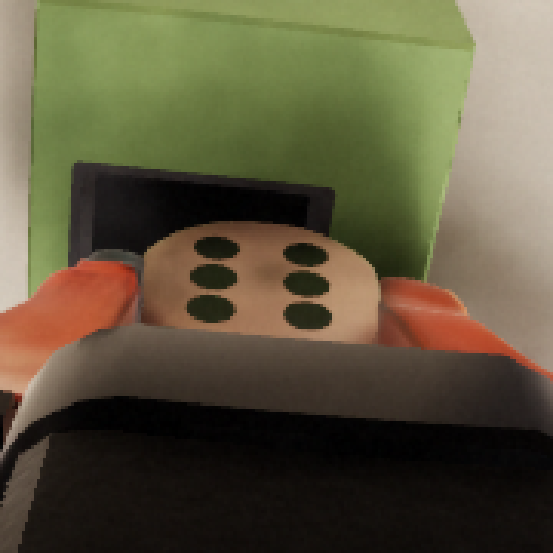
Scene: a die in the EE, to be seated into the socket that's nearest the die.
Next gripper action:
Turn the die 2.1 degrees clockwise, as seen from its back end. Move the die 8.0 mm left and 3.1 mm towards the camera. Then push it straight in.
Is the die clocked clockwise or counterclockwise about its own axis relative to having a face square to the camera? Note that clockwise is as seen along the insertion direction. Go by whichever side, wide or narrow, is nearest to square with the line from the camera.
clockwise
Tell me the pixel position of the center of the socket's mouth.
(192, 290)
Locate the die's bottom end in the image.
(252, 315)
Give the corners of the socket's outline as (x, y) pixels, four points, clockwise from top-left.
(82, 170), (324, 196), (291, 395), (73, 372)
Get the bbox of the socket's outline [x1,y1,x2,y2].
[73, 170, 324, 395]
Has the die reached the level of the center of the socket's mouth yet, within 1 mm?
yes
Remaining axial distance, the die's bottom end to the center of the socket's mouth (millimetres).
0.4 mm
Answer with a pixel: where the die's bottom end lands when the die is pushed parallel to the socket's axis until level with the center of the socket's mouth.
(252, 313)
